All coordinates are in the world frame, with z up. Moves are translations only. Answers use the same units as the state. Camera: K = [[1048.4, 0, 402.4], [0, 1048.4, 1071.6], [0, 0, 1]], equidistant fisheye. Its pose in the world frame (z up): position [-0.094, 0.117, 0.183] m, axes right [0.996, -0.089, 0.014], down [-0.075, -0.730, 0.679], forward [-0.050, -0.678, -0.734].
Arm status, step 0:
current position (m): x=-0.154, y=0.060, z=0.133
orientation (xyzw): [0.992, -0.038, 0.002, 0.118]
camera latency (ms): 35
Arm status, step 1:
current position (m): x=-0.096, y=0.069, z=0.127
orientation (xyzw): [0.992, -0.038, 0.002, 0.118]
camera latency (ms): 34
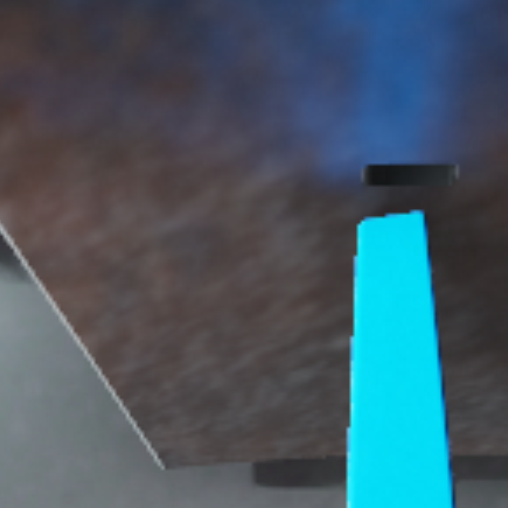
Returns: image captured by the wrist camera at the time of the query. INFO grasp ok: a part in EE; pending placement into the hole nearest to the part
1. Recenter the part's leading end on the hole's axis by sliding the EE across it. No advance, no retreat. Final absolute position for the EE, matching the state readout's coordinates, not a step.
x=-0.094, y=0.070, z=0.129
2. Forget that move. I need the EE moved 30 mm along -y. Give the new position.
x=-0.096, y=0.039, z=0.127
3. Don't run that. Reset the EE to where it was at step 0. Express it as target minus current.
x=-0.058, y=-0.009, z=0.006
